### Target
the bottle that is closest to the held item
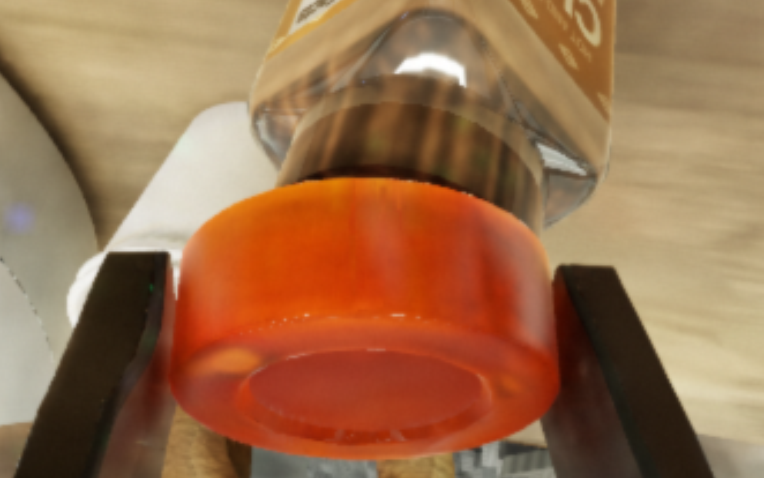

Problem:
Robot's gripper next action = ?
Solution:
Swing the held item's rear end 12° left and 7° closer to the camera, pivoting on its leading end. Move the held item 3.2 mm right and 5.8 mm farther from the camera. Then push it straight on.
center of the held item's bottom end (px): [365, 283]
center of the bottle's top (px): [396, 265]
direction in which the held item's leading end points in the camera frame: [0.00, -0.85, 0.53]
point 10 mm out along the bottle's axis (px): [381, 327]
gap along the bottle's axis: 8.2 mm
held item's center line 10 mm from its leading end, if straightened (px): [348, 352]
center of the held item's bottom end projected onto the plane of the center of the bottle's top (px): [378, 233]
